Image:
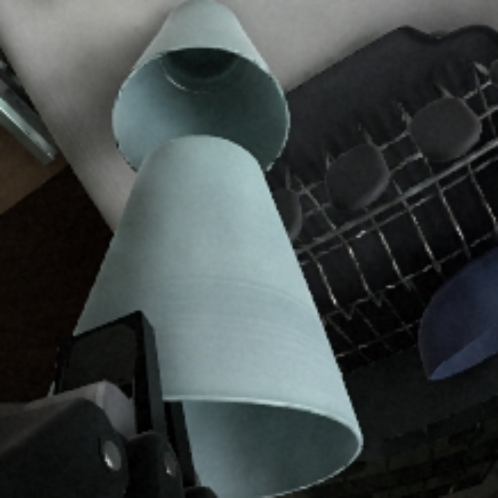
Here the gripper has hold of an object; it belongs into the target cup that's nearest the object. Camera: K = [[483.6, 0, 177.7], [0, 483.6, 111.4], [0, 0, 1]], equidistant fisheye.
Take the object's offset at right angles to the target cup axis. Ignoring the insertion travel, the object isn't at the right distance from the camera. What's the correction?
Bring it closer to the camera.
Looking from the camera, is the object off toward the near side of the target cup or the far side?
Far side
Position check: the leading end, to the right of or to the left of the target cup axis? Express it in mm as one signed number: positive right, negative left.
0.6
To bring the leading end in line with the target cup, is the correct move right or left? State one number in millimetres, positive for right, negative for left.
-0.6
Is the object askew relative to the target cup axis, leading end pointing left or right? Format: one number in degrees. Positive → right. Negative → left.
-1
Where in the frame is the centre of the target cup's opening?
(200,127)
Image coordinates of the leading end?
(200,184)
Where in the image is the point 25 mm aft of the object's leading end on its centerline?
(199,222)
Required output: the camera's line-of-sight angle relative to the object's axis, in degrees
38
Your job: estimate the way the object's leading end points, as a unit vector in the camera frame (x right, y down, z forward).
[0.04, -0.49, 0.87]
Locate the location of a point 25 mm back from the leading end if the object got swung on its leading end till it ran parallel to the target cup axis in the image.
(198,222)
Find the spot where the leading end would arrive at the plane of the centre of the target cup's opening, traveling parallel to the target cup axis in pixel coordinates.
(201,145)
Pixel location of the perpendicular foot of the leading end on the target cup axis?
(199,165)
